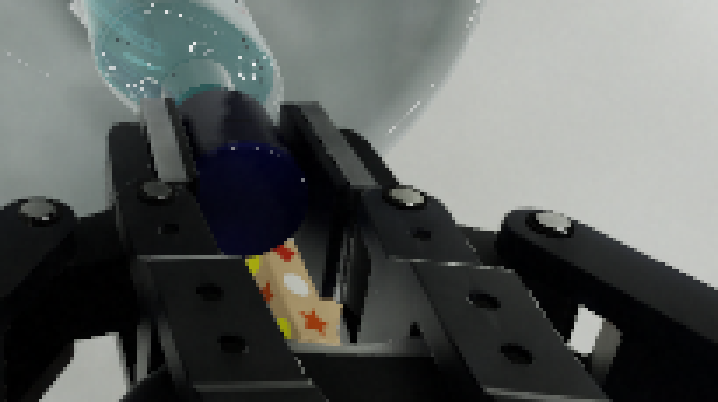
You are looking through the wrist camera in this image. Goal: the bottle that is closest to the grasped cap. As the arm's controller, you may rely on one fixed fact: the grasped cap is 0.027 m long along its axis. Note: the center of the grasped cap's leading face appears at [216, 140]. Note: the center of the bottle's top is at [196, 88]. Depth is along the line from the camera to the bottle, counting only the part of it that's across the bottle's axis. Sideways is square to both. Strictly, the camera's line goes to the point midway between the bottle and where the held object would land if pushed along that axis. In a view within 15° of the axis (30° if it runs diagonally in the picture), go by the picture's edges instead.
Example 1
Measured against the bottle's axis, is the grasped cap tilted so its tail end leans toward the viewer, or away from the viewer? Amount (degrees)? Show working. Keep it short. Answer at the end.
If it were straight, the grasped cap would be seen about 41° from end-on
It's seen about 28° from end-on
Its tail end leans 41 - 28 = 13° toward the viewer, so its leading end points away from the viewer
So: toward, 13°

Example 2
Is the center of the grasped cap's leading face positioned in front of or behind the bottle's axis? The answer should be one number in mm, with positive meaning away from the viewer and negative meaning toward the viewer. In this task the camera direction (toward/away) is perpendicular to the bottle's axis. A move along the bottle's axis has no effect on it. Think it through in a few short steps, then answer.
Leading end at [216, 140], bottle at [196, 88]
Gap along the axis ≈ 13.5 mm
Pushed straight on, it lands at [201, 102]
Its miss has a component of 15.6 px away from the viewer
Scale that way ≈ 3.53 px/mm
Offset = 15.6 / 3.53 = 4.4 mm
So: 4.4

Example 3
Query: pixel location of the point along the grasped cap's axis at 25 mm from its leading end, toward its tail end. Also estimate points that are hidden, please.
[241, 200]

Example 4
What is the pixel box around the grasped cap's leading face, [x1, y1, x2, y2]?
[160, 88, 274, 189]

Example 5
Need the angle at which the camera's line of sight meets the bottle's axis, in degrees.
38°
